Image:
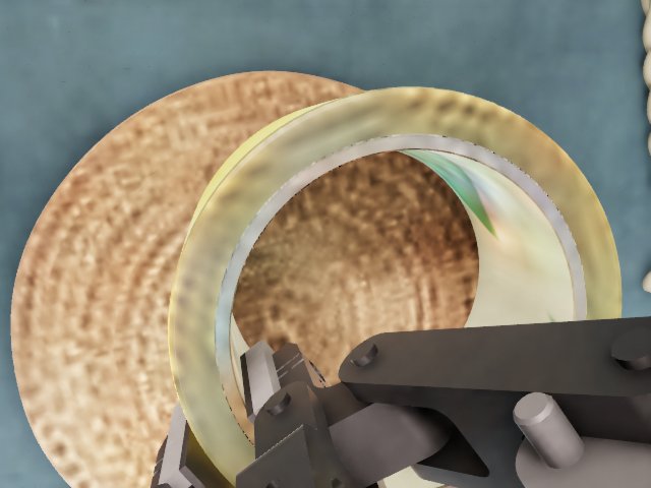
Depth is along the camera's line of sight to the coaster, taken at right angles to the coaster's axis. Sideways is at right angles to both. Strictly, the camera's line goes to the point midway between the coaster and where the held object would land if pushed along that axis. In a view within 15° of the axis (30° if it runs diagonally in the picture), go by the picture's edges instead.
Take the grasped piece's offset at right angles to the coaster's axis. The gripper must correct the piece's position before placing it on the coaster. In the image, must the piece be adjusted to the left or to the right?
To the left
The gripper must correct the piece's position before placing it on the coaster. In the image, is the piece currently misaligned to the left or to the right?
To the right
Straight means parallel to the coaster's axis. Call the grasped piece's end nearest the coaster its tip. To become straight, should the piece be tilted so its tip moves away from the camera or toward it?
It should be tilted so its tip moves away from the camera.
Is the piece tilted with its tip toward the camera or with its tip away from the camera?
It's tilted 2° with its tip toward the camera.
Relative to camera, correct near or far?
Far
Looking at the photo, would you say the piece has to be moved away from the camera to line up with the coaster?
Yes
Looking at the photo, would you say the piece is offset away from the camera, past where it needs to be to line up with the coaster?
No
